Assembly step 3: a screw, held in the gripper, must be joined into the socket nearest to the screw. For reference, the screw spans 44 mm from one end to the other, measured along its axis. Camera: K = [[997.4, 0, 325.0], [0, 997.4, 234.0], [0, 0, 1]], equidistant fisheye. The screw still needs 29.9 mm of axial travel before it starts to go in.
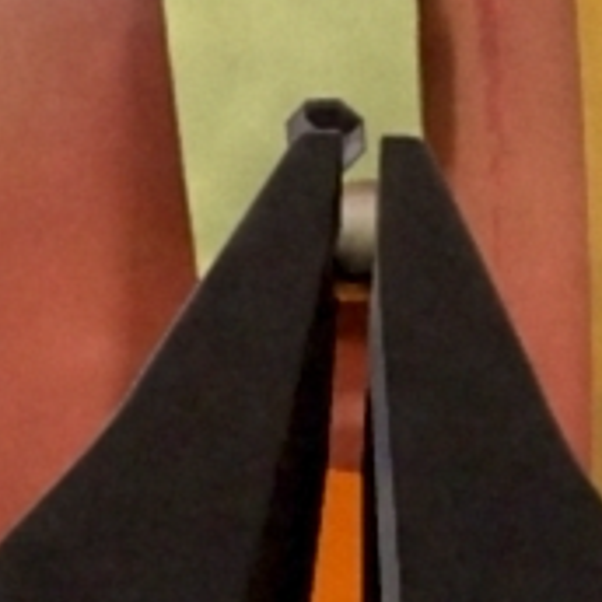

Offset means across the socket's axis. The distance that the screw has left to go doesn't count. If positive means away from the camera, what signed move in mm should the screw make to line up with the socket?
+2.4 mm
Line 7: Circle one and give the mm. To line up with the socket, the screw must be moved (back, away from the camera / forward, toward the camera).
Back, away from the camera, 2.4 mm
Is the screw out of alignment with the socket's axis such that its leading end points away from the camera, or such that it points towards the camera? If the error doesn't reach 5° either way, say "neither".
away
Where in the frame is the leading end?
(363, 215)
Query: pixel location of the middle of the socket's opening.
(325, 136)
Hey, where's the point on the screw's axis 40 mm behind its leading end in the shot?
(353, 269)
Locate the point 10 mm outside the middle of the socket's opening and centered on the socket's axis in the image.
(318, 160)
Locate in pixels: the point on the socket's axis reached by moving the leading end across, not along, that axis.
(300, 222)
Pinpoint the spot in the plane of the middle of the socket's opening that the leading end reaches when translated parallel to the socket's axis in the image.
(375, 130)
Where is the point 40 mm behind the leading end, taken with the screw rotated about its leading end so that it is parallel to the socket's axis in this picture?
(330, 435)
